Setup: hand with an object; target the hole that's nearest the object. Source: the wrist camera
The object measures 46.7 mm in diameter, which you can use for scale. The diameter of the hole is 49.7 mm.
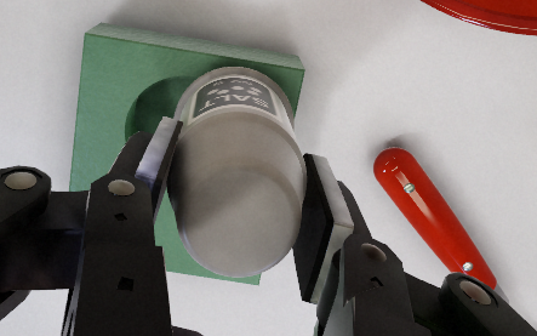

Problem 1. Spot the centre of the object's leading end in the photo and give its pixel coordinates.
[233, 124]
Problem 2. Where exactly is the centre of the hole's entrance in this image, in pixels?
[185, 134]
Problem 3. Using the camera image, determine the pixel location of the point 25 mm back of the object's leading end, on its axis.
[235, 147]
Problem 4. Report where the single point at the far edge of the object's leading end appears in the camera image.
[224, 181]
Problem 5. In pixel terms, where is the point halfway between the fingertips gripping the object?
[235, 157]
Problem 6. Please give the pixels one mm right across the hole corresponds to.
2.5
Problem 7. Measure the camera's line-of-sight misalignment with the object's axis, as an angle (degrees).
18
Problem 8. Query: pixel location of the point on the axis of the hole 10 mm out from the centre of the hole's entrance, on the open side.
[182, 146]
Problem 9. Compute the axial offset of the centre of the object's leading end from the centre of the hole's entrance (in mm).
4.4
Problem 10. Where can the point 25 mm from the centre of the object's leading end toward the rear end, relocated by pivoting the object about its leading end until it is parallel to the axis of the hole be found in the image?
[232, 156]
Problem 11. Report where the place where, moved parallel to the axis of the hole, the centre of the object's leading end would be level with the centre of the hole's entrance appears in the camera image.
[233, 119]
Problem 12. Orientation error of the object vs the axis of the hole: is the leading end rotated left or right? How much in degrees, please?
1° left
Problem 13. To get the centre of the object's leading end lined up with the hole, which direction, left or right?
left
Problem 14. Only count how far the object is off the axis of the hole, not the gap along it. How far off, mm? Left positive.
-18.2 mm
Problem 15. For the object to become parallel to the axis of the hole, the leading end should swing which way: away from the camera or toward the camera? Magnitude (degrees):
7° toward
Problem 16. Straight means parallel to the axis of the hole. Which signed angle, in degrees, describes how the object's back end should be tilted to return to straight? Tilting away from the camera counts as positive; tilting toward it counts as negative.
+7°
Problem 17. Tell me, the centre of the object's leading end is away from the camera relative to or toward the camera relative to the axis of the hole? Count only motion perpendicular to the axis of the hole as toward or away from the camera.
toward
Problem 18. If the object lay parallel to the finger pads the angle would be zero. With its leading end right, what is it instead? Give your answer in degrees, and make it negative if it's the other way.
0
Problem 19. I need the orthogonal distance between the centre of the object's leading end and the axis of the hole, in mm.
20.5
